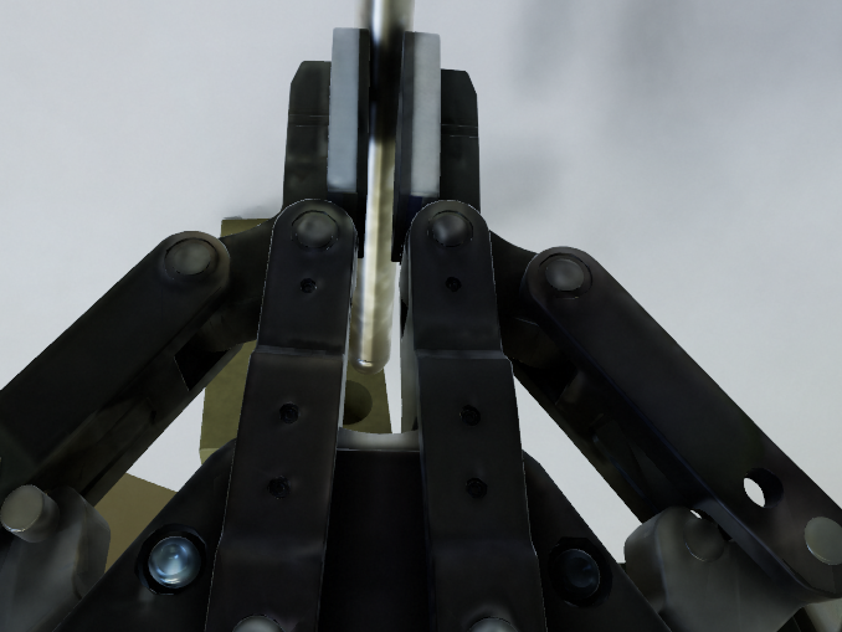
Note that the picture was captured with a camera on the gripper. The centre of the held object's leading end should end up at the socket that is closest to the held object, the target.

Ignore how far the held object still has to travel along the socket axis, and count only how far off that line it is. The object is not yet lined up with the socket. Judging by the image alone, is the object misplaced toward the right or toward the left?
Toward the right

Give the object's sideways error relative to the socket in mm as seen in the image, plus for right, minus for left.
+6.1 mm

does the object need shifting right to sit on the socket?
no

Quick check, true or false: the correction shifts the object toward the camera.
False

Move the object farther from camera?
Yes

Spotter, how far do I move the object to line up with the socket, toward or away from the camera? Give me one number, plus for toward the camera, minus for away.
-3.5 mm
